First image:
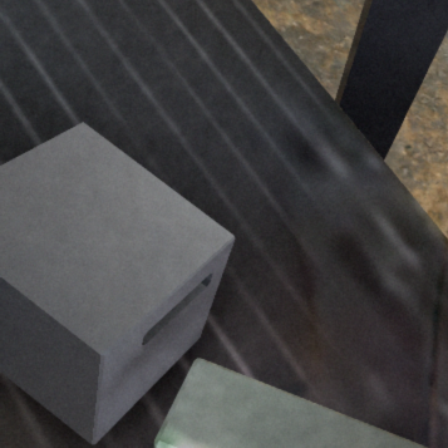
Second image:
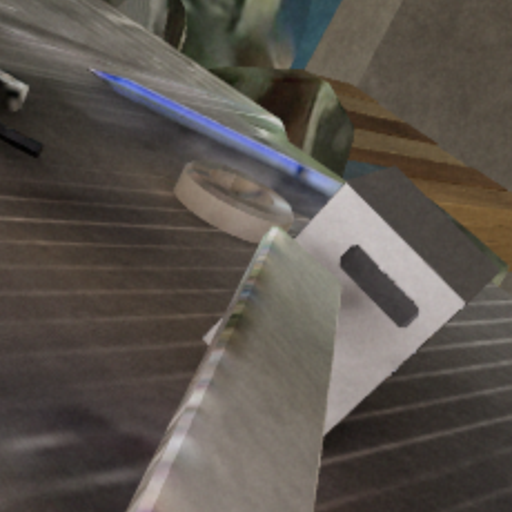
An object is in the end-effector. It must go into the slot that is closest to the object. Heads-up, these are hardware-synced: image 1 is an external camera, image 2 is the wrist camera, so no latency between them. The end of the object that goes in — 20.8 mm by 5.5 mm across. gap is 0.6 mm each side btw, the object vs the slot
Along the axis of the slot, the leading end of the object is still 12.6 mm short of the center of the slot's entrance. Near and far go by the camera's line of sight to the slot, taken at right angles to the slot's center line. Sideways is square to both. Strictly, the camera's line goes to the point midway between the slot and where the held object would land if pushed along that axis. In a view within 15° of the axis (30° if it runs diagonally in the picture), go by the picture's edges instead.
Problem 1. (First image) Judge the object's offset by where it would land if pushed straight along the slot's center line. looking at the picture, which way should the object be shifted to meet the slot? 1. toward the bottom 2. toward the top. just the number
2
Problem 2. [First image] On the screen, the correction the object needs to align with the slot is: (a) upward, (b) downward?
(a) upward
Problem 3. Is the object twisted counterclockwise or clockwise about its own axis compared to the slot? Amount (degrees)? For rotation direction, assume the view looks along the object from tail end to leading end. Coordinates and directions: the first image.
Clockwise, 1°
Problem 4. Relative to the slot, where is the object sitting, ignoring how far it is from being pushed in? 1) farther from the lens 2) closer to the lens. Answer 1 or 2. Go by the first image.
2
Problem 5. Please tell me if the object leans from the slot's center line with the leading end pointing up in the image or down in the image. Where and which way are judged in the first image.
Down
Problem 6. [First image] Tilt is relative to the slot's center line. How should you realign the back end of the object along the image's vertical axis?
Tilt it down
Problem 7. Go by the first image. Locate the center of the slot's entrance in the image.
(179, 307)
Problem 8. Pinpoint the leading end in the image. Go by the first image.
(173, 399)
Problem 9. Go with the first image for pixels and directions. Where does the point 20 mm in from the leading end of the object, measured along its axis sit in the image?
(261, 434)
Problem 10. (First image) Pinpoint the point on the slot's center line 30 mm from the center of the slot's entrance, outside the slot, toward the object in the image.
(284, 388)
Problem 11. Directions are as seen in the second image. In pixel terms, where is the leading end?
(303, 261)
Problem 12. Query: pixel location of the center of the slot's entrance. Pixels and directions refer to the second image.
(379, 286)
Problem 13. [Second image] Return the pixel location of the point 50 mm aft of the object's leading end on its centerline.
(284, 328)
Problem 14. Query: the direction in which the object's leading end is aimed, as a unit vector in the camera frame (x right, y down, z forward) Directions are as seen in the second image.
[0.18, -0.39, 0.90]
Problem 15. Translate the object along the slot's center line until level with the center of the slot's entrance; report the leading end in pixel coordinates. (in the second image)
(320, 253)
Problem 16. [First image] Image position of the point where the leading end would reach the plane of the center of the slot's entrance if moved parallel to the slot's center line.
(126, 363)
